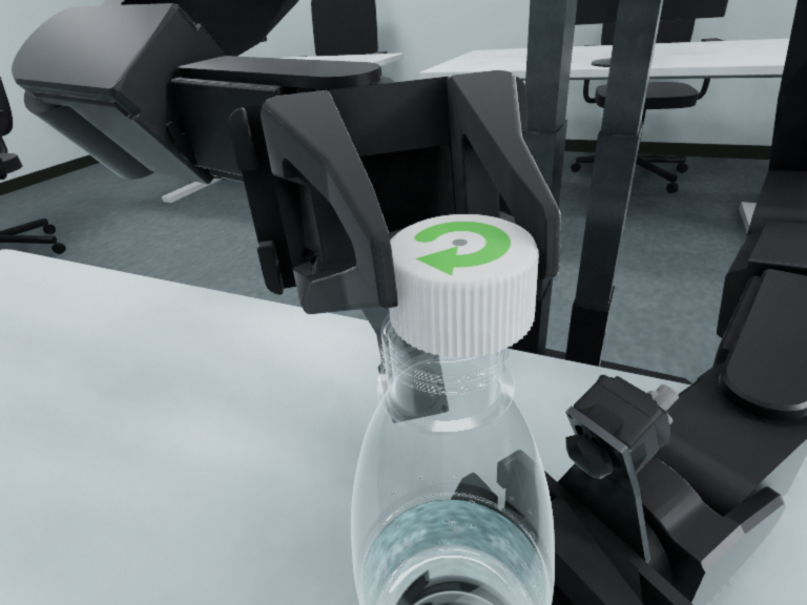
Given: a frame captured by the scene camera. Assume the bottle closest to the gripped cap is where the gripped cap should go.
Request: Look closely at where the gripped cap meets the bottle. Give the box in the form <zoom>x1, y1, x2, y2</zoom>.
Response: <zoom>290, 180, 570, 460</zoom>
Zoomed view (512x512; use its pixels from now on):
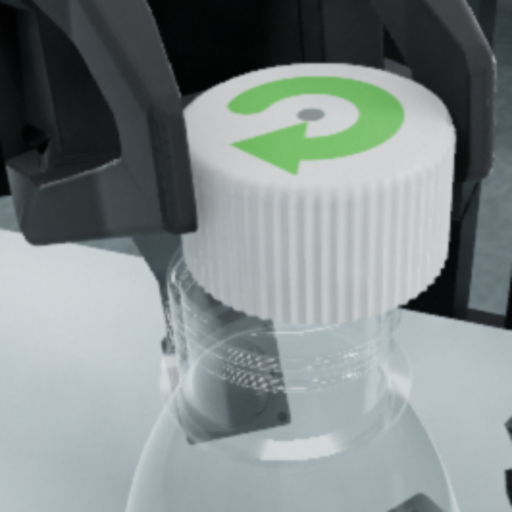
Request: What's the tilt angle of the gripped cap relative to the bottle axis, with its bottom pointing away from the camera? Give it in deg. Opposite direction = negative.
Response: 1
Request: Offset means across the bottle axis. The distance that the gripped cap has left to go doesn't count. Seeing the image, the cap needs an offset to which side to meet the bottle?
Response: The left
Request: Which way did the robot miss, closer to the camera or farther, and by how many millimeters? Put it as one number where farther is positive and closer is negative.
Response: +2 mm
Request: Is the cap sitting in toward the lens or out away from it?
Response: out
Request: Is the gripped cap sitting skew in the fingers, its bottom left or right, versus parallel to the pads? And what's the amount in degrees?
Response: 1 deg right
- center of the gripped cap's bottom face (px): [313, 240]
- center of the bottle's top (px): [279, 264]
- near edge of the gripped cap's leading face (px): [317, 325]
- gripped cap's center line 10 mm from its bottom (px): [311, 169]
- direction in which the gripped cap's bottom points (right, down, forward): [0.08, 0.83, 0.55]
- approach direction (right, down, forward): [0.07, 0.84, 0.53]
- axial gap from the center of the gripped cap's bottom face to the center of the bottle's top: 2 mm
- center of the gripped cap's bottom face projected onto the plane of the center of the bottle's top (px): [313, 254]
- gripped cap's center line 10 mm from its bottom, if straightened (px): [312, 168]
